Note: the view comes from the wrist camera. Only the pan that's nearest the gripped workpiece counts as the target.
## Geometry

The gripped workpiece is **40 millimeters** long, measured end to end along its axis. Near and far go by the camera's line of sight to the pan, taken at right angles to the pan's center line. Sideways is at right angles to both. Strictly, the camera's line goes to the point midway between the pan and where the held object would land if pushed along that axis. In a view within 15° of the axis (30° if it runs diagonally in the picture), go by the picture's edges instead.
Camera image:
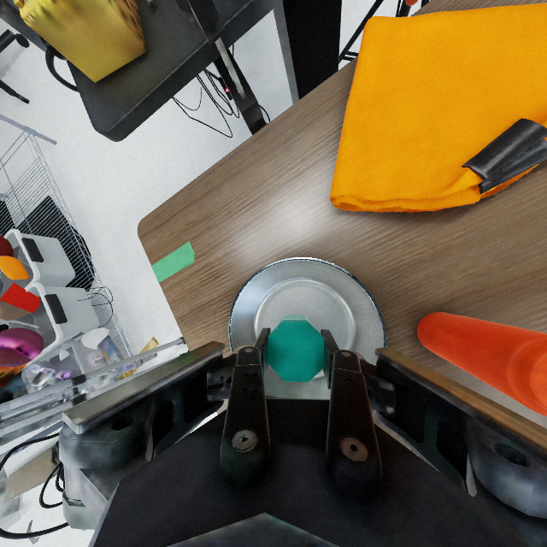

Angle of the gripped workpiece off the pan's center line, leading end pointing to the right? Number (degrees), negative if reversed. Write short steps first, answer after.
Leading end at (295, 337)
30 mm back along its center line: (295, 346)
If it were straight, that would be at (289, 351)
The difference has a component of 4.2 px to the right
At about 1.51 px/mm, that's 4.2 / 1.51 = 2.8 mm
Its rear end leans asin(2.8 / 30) = 5° that way, so its leading end points to the left
=> -5
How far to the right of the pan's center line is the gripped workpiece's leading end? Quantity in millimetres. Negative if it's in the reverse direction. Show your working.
Leading end at (295, 337), pan at (299, 335)
Gap along the axis ≈ 8.8 mm
Pushed straight in, it lands at (297, 334)
Its miss has a component of 3.0 px to the left
Scale that way ≈ 1.18 px/mm
Offset = 3.0 / 1.18 = 2.5 mm
=> -2.5
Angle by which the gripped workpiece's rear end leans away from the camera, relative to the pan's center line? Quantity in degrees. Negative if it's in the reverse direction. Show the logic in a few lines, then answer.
Leading end at (295, 337)
30 mm back along its center line: (295, 346)
If it were straight, that would be at (289, 351)
The difference has a component of 6.9 px nearer to the camera
At about 1.41 px/mm, that's 6.9 / 1.41 = 4.9 mm
Its rear end leans asin(4.9 / 30) = 9° that way, so its leading end points further from the camera
=> -9
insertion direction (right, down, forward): [0.25, -0.01, 0.97]
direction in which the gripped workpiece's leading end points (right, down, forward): [0.10, 0.10, 0.99]
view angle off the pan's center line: 19°
